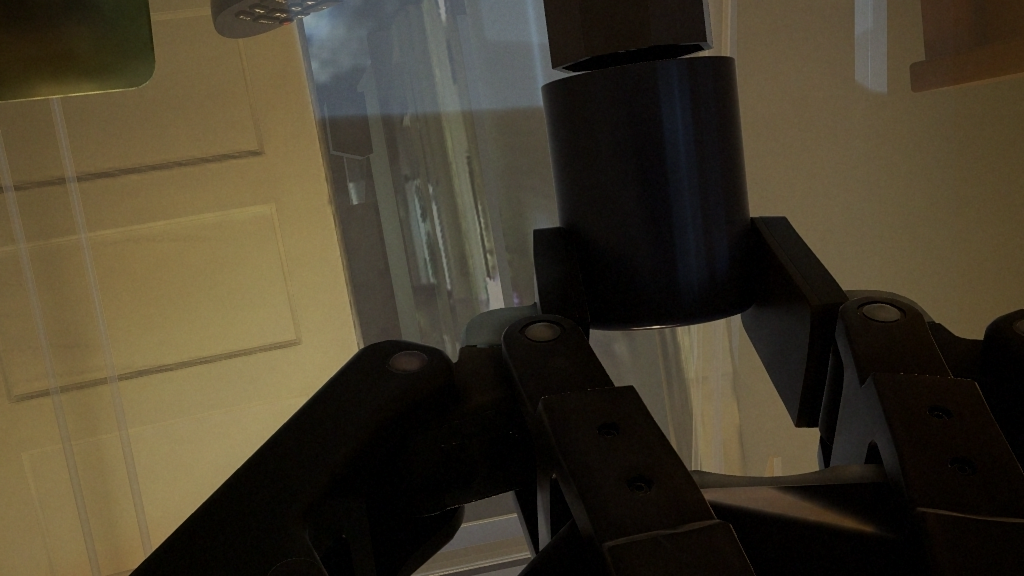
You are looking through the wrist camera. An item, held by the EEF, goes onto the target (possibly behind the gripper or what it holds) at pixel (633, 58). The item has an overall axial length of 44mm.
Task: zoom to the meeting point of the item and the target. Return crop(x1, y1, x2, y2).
crop(450, 0, 860, 410)
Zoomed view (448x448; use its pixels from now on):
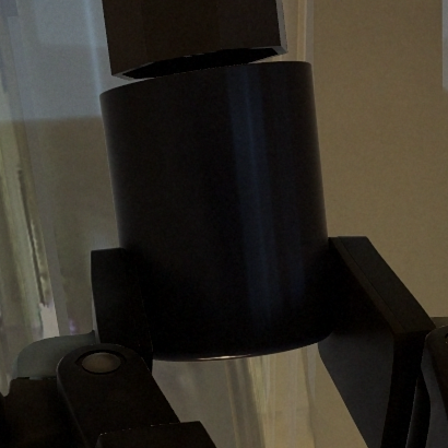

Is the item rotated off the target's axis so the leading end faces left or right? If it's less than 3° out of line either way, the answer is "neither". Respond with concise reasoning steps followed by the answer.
Leading end at (203,80)
30 mm back along its center line: (224,262)
If it were straight, that would be at (225,262)
The difference has a component of 1.3 px left
At about 6.06 px/mm, that's 1.3 / 6.06 = 0.2 mm
Its tail end leans asin(0.2 / 30) = 0° that way
Answer: neither
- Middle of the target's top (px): (200,64)
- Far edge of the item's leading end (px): (204,90)
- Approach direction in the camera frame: [-0.14, -0.98, -0.11]
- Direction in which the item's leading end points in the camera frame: [-0.13, -0.99, -0.11]
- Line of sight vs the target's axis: 84°
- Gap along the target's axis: 2.5 mm
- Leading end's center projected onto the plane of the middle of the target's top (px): (201,65)
